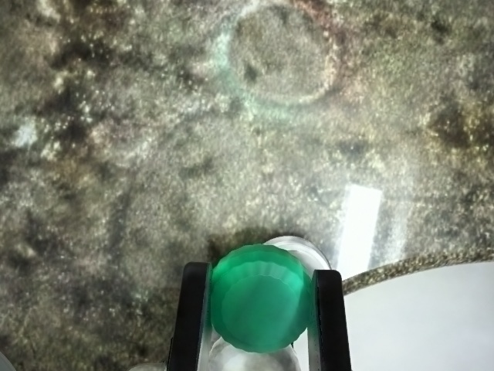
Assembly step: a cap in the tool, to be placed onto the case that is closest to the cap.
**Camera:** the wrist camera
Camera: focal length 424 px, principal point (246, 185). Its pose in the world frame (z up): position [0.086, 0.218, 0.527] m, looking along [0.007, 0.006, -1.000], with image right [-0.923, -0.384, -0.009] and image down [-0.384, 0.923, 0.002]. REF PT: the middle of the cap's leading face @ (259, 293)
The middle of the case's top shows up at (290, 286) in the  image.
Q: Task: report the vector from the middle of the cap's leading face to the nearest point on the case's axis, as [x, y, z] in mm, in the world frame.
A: [-9.2, -4.1, 0.0]

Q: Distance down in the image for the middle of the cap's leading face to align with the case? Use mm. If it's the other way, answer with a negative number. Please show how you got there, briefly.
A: Leading end at (259, 293), case at (290, 286)
Gap along the axis ≈ 7.4 mm
Pushed straight on, it lands at (259, 287)
Its miss has a component of 0.7 px down in the image
Scale that way ≈ 3.14 px/mm
Offset = 0.7 / 3.14 = 0.2 mm
Answer: -0.2

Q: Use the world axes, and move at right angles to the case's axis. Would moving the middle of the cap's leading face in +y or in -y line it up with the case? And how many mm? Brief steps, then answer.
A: Move right ≈ 10.1 mm, along [-0.92, -0.38, 0.00]
Move down in the image ≈ -0.2 mm, along [-0.38, 0.92, 0.00]
y: 10.1 × -0.38 + -0.2 × 0.92 = -4.0 mm
Answer: 4.0 mm -y

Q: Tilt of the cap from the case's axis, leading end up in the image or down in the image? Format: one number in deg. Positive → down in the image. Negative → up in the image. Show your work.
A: Leading end at (259, 293)
10 mm back along its center line: (260, 310)
If it were straight, that would be at (260, 302)
The difference has a component of 8.5 px down in the image
At about 3.6 px/mm, that's 8.5 / 3.6 = 2.4 mm
Its tail end leans asin(2.4 / 10) = 14° that way, so its leading end points up in the image
Answer: -14

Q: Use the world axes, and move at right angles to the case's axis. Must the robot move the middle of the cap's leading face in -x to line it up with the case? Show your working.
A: Move right ≈ 10.1 mm, along [-0.92, -0.38, 0.00]
Move down in the image ≈ -0.2 mm, along [-0.38, 0.92, 0.00]
x: 10.1 × -0.92 + -0.2 × -0.38 = -9.2 mm
Answer: yes

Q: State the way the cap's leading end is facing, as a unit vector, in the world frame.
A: [0.09, -0.22, -0.97]
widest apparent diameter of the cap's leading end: 106 px
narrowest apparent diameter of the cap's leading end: 96 px
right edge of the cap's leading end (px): (312, 293)
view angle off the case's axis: 14°
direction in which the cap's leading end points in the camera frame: [0.01, -0.24, 0.97]
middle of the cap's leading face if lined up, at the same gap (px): (293, 292)
